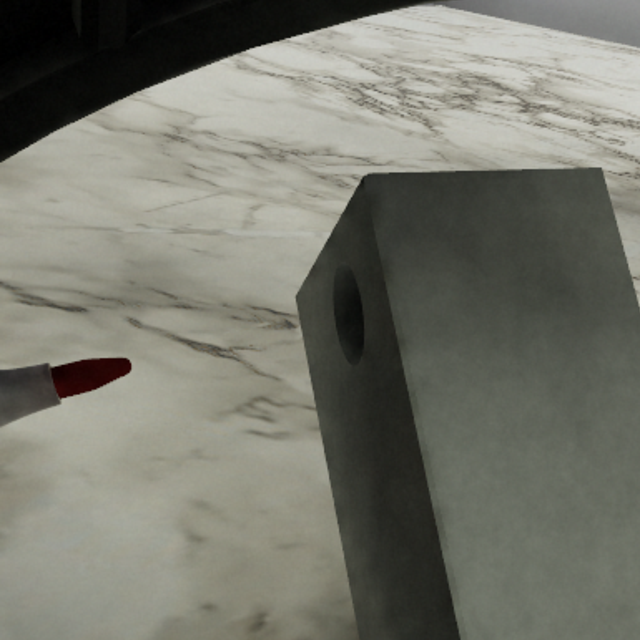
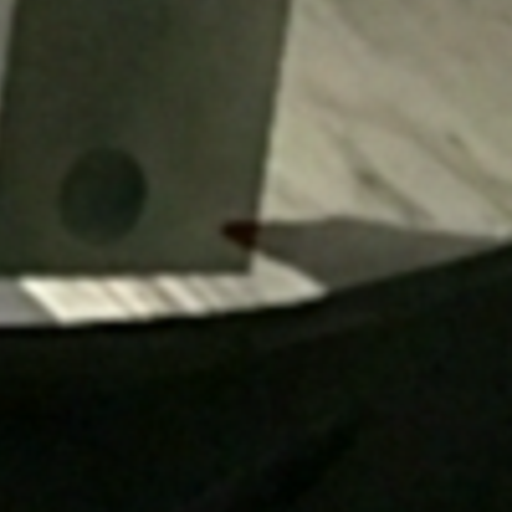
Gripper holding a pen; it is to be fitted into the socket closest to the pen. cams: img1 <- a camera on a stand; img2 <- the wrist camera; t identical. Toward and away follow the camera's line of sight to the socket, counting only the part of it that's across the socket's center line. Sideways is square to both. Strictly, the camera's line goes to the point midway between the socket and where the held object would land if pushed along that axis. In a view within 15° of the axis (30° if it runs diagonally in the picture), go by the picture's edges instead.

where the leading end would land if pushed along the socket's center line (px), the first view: (350, 337)
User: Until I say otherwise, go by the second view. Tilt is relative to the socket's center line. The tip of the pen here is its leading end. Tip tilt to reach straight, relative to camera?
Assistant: 4° away from the camera.
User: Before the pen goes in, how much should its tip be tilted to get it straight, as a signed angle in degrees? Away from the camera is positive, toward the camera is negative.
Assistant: +4°
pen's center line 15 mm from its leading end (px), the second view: (328, 251)
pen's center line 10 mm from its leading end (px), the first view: (20, 392)
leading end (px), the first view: (131, 364)
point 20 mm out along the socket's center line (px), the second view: (197, 244)
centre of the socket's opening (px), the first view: (348, 314)
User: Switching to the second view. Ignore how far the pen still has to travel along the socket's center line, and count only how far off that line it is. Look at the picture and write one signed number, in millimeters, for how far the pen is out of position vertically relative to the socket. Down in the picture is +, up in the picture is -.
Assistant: -3 mm
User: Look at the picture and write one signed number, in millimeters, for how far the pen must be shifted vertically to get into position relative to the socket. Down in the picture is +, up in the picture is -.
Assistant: +3 mm
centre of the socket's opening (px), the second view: (103, 196)
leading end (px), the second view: (223, 229)
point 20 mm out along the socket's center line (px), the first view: (159, 334)
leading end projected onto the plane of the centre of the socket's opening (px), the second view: (113, 176)
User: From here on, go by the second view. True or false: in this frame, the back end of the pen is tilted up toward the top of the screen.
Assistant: True
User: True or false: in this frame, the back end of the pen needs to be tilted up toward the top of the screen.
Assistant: False
